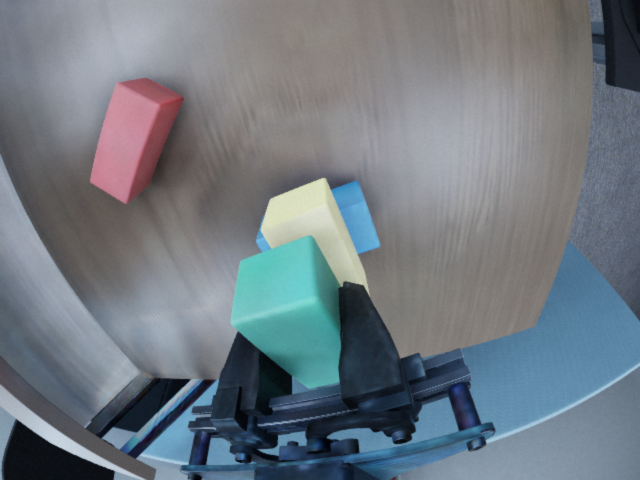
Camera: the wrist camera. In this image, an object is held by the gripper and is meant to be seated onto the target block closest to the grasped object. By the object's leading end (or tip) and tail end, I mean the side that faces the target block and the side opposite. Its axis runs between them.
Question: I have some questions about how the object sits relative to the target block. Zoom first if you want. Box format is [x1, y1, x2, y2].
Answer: [170, 140, 400, 370]
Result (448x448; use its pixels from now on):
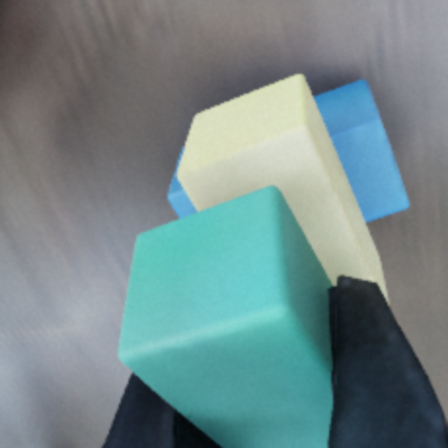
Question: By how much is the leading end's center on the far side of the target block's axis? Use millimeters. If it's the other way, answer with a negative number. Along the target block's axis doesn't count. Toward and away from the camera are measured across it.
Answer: 4.8
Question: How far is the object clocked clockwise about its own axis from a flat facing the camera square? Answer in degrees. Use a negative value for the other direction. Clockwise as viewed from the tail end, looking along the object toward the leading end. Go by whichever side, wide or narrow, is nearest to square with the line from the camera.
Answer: -22
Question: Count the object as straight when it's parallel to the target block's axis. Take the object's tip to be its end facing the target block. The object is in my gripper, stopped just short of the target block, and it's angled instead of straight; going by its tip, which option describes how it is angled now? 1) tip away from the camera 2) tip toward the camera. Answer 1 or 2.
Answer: 2
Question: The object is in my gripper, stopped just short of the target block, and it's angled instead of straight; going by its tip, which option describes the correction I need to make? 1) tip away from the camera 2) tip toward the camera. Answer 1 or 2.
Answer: 1
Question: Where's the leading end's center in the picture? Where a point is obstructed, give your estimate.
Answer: [268, 302]
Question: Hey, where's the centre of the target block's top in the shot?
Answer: [296, 262]
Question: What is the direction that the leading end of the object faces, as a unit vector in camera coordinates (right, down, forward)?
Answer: [-0.08, -0.64, 0.77]
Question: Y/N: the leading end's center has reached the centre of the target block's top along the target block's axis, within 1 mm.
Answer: no
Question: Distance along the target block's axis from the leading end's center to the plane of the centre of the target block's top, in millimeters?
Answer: 7.8 mm
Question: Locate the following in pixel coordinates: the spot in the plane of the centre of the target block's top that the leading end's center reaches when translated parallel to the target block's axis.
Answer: [268, 278]
